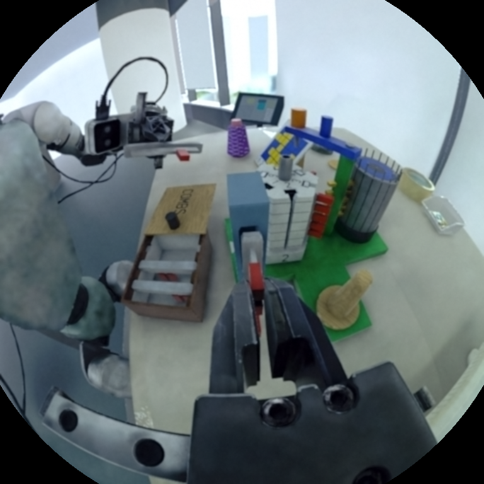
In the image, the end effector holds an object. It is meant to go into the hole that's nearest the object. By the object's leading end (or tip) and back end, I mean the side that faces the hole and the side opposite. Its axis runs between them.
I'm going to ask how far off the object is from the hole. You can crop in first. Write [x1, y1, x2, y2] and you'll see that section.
[150, 190, 320, 360]
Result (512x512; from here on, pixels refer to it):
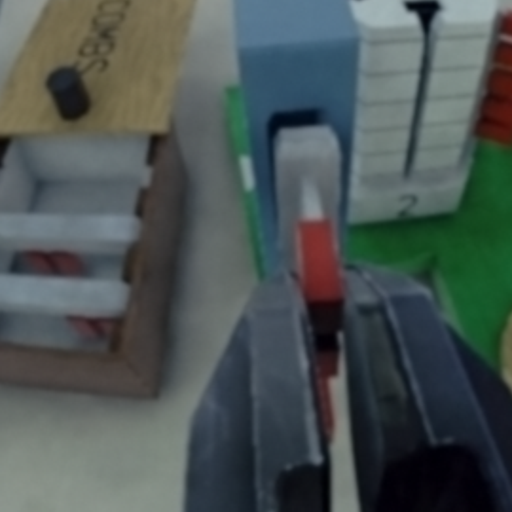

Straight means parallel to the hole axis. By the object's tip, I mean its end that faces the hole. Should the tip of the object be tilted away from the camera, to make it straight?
No

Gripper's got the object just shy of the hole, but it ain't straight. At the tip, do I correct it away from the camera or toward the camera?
Toward

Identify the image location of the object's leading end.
[306, 271]

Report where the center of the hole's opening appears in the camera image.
[302, 230]

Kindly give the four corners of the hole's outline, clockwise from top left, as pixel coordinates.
[265, 113], [332, 107], [325, 301], [283, 305]

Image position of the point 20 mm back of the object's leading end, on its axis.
[314, 339]

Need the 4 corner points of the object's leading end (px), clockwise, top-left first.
[272, 125], [335, 121], [327, 365], [286, 368]

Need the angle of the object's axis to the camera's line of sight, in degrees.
47

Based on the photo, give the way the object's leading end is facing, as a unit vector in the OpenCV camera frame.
[-0.05, -0.58, 0.81]

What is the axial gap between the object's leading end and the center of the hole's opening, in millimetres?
11

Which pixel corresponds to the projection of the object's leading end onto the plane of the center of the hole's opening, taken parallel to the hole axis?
[301, 233]
